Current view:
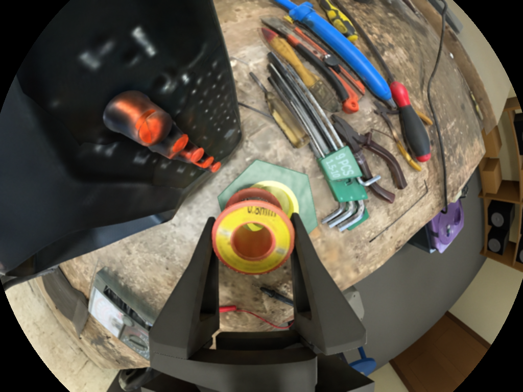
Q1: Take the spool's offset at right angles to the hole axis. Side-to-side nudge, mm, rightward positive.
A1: 13.8 mm
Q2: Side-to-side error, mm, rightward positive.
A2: -13.8 mm
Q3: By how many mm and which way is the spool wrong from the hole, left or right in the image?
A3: 13.8 mm left
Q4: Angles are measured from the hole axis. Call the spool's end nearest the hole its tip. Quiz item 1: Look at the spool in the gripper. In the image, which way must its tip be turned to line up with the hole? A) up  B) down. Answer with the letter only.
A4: B
